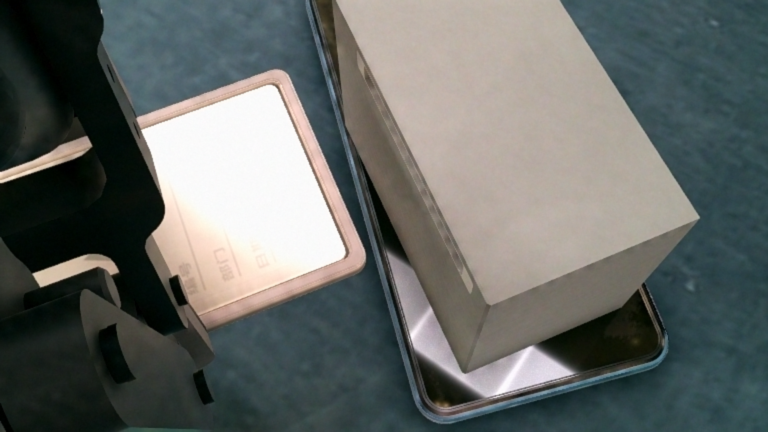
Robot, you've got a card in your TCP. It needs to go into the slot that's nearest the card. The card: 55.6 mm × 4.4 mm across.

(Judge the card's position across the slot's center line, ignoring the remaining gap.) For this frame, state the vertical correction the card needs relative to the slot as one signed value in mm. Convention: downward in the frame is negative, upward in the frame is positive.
-7.8 mm
